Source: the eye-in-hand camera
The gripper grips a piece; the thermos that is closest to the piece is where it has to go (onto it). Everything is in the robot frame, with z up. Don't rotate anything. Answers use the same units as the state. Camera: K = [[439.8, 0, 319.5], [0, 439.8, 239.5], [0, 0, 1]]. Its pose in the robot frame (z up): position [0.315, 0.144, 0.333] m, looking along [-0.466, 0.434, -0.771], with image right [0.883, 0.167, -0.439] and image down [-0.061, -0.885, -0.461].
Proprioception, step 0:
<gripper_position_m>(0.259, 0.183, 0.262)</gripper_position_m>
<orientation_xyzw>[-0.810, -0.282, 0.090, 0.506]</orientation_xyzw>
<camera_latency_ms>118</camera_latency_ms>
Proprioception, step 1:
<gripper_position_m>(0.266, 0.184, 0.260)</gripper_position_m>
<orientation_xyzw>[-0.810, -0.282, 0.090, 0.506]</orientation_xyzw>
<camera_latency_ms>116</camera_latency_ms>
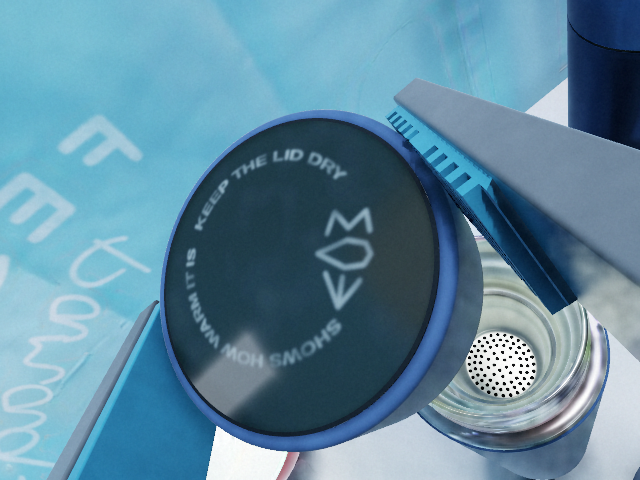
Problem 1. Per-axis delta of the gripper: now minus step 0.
(0.007, 0.001, -0.002)
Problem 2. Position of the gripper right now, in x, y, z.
(0.266, 0.184, 0.260)
